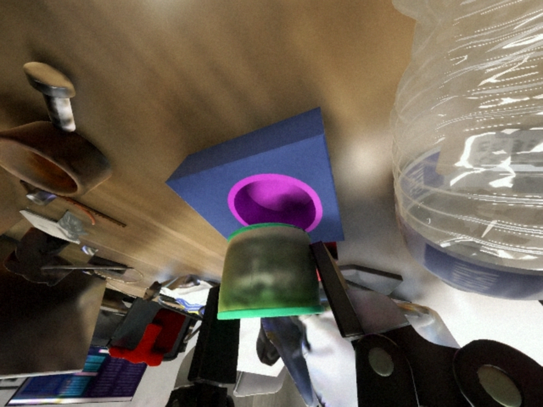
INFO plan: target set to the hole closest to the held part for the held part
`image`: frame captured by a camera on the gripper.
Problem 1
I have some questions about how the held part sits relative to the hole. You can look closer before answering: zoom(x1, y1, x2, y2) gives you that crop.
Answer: zoom(180, 110, 390, 320)
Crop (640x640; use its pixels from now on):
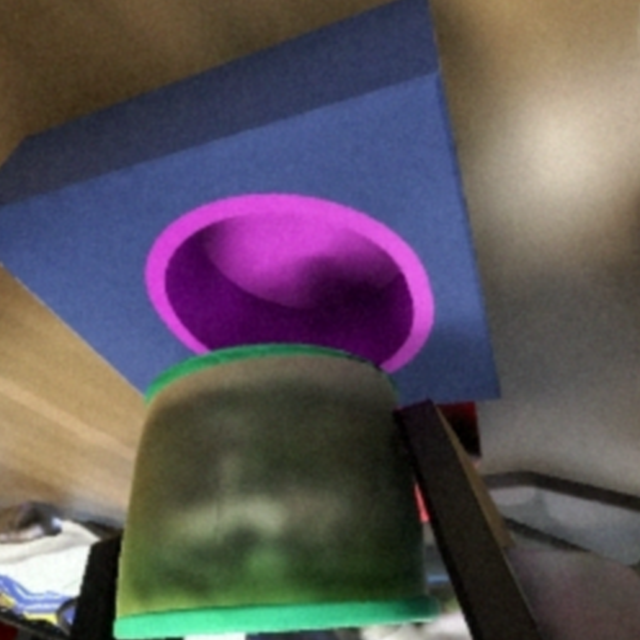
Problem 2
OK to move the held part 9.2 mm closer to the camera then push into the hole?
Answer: Not yet. Tilt the held part's back end 11 degrees left and 5 degrees closer to the camera, pivoting on its leading end. Then make that move, and push it straight in.
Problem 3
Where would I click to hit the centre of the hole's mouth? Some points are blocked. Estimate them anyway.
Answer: (288, 312)
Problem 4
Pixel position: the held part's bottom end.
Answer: (274, 405)
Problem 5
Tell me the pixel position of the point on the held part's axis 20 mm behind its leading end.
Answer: (277, 516)
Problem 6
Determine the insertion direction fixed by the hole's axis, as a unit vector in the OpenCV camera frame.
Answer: [0.14, -0.74, 0.66]
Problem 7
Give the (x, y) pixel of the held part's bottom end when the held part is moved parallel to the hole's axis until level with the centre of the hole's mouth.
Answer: (284, 338)
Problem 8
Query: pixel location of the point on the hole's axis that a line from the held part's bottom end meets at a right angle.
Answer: (277, 381)
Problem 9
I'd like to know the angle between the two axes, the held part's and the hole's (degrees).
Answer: 12
